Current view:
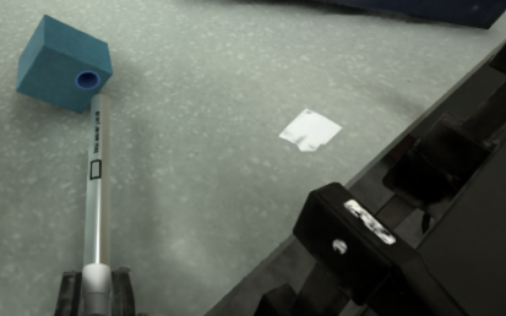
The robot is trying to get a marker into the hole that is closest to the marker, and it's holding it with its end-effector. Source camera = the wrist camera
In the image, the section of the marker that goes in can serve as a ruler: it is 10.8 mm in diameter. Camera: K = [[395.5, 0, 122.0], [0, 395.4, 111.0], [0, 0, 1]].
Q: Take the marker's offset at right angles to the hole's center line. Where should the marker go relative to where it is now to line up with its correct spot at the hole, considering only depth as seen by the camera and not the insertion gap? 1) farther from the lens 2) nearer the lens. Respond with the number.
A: 1

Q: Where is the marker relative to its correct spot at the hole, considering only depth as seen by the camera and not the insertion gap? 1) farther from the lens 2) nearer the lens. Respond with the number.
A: 2

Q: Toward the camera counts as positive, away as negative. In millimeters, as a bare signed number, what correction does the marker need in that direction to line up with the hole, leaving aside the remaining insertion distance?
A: -2.1

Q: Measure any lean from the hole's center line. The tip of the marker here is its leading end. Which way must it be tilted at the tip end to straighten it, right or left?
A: left

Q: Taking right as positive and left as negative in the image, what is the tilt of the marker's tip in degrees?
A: 6°

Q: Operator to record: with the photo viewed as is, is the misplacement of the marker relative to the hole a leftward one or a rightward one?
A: Rightward

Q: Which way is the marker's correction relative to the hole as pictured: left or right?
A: Left

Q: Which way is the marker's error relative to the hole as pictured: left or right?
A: Right
